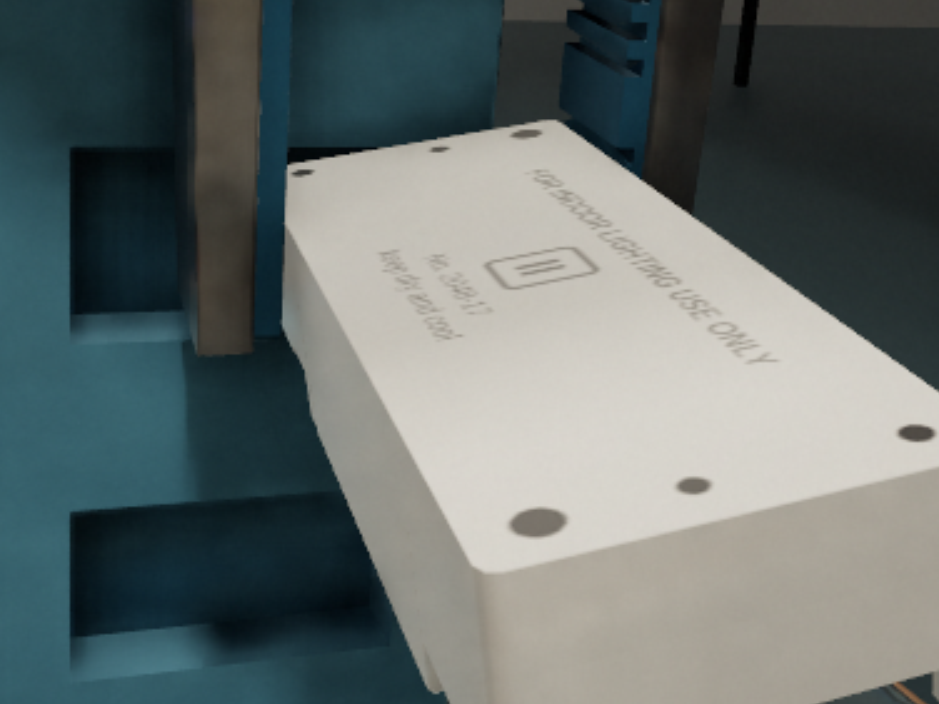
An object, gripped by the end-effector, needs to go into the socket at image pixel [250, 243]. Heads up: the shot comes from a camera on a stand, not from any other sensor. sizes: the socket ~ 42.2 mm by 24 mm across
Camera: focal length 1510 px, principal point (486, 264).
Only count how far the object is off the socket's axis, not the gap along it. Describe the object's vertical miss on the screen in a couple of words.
Too far up
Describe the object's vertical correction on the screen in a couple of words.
Move it down
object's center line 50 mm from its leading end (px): (548, 374)
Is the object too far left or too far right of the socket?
right
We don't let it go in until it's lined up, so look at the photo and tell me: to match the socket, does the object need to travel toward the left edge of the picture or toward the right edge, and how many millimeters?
Toward the left edge, 20 mm
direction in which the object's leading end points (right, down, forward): [-0.28, -0.32, 0.91]
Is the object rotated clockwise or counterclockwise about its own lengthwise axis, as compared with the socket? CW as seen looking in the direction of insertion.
counterclockwise
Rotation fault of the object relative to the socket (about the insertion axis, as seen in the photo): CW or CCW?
CCW
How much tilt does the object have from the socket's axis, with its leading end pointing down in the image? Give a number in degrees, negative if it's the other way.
-1
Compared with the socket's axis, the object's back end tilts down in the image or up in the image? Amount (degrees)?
down, 1 degree
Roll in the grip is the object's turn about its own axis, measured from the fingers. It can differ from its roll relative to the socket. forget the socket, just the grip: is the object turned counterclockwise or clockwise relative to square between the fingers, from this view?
counterclockwise
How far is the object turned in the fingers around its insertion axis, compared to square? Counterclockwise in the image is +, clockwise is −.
10°
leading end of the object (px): (418, 218)
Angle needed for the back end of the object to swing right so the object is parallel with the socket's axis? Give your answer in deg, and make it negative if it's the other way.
3
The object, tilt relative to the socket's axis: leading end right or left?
right
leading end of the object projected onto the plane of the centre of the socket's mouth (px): (409, 209)
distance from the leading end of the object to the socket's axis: 20 mm
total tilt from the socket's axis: 3 degrees
